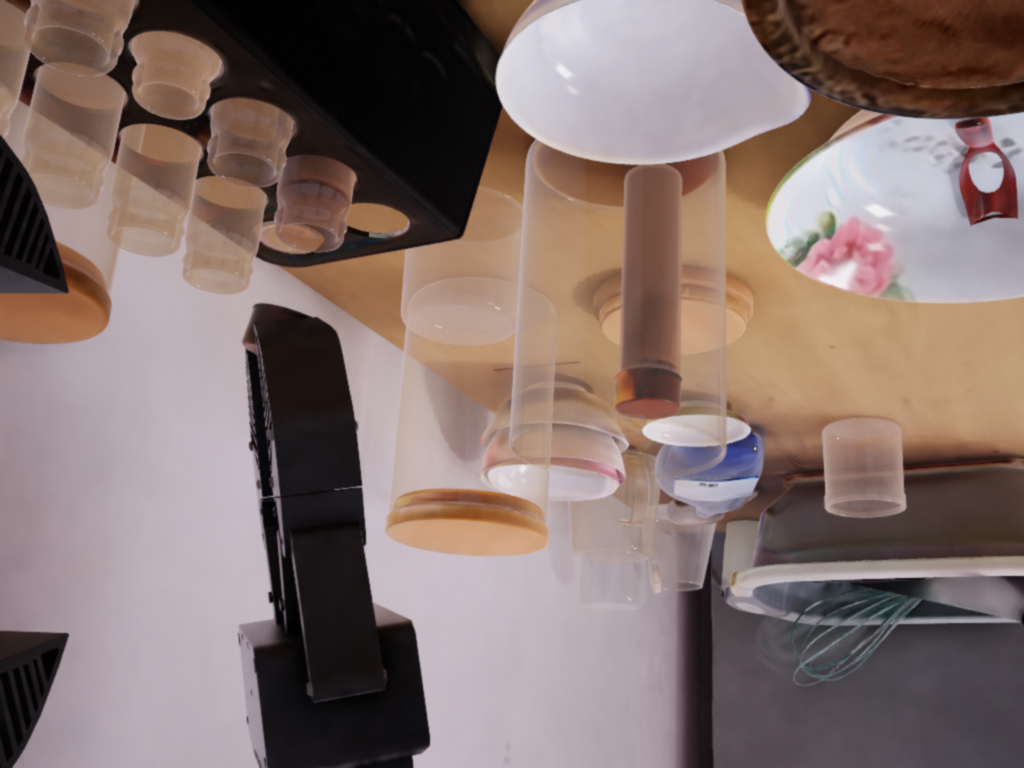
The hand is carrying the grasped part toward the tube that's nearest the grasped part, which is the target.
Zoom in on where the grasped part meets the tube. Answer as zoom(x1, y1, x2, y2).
zoom(190, 190, 370, 370)
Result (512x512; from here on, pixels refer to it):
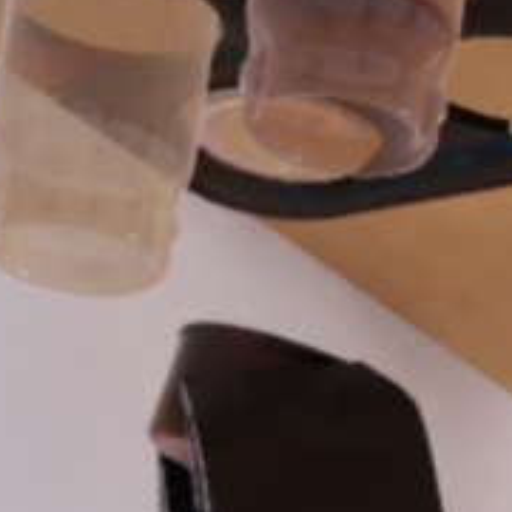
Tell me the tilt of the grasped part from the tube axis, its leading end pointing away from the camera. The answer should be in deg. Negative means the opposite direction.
-10
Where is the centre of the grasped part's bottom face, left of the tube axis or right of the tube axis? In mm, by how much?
1.4 mm left
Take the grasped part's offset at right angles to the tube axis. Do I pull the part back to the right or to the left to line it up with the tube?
right
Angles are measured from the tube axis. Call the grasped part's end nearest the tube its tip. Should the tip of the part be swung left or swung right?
It should be swung left.
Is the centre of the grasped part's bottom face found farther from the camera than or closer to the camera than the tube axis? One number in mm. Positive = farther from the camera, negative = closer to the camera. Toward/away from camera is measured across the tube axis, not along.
-4.3
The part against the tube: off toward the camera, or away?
toward the camera
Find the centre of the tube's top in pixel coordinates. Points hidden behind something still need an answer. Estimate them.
(338, 136)
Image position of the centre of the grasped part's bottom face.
(295, 368)
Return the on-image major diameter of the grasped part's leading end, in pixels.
244
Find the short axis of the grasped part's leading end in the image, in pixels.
49
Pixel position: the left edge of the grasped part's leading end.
(179, 328)
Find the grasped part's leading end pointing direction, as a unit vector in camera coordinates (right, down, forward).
[0.28, -0.94, 0.21]
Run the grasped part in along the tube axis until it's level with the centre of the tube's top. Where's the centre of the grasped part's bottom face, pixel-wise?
(329, 120)
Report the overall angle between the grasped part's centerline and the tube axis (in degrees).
15
